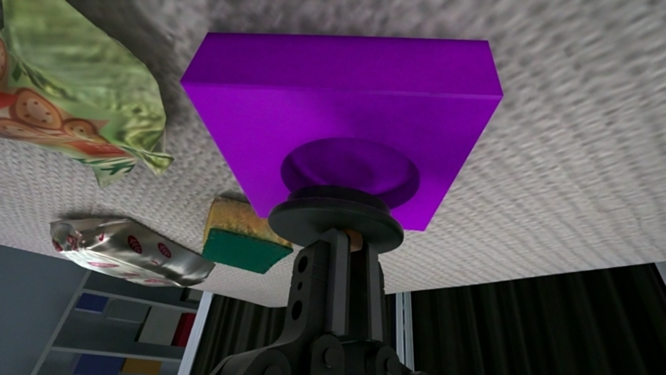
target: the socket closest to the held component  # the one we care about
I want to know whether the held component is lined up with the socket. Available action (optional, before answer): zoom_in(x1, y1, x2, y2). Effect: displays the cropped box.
zoom_in(180, 60, 450, 330)
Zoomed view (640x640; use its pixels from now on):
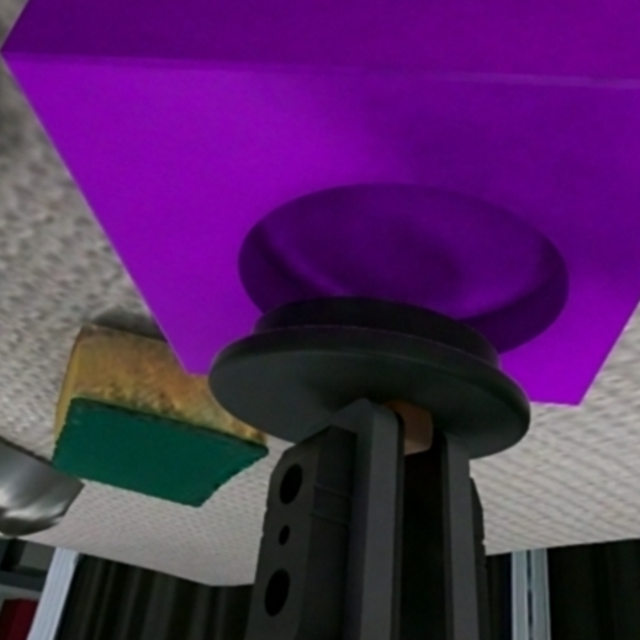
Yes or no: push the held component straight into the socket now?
No. Swing the held component's tail end 3.3 degrees towards the camera, pivoting on its leading end. Move the held component 4 mm right and 8 mm towards the camera. Then slide it straight in.
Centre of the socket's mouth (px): [399, 291]
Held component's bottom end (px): [374, 355]
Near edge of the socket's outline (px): [413, 184]
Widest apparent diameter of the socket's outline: 331 px
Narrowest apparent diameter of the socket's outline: 180 px
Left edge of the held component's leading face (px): [252, 339]
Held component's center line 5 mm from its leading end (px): [371, 379]
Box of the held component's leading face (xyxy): [252, 294, 500, 400]
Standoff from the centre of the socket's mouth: 10 mm
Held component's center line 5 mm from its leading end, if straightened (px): [371, 379]
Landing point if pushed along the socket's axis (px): [379, 310]
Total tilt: 3.7 degrees
